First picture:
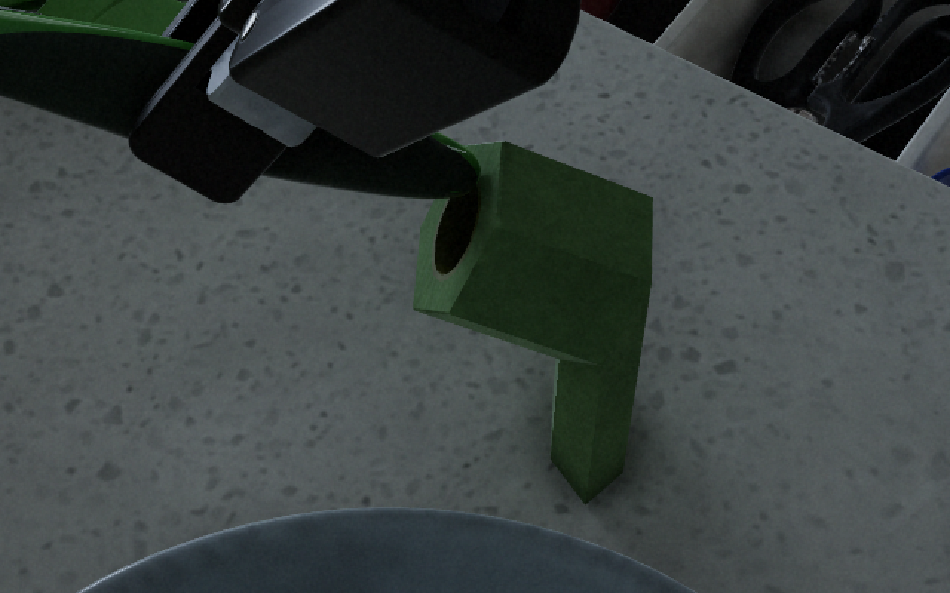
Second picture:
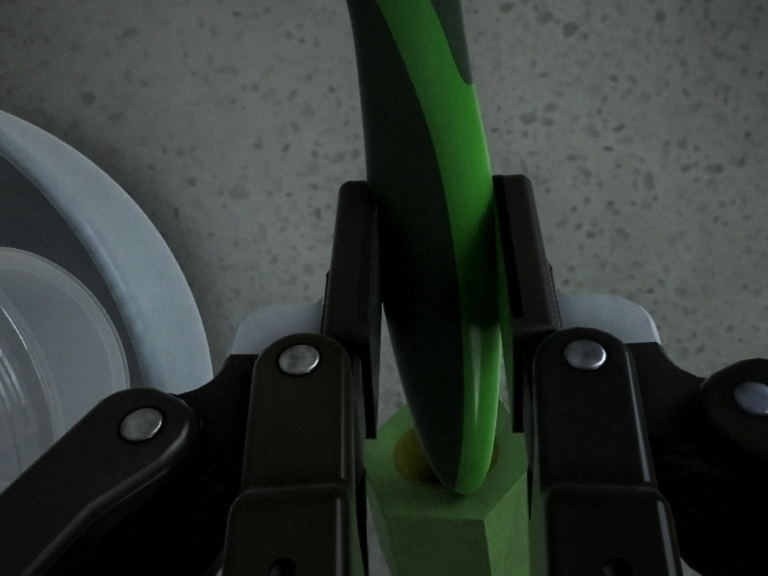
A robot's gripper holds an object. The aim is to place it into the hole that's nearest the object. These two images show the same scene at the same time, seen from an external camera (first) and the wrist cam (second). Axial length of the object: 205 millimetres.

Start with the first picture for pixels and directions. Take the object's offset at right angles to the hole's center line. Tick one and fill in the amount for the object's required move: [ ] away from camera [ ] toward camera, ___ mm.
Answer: Away from camera, 4 mm
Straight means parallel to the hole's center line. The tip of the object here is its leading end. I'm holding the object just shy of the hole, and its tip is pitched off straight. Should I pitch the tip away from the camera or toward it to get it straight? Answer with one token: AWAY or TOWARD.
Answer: AWAY
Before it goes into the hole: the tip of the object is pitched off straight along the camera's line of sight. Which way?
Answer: Toward the lens
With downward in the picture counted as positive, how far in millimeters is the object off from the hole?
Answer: -10 mm
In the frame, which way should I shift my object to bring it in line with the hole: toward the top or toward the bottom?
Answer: bottom
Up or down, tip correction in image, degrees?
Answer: Down 5°
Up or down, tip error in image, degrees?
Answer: Up 5°
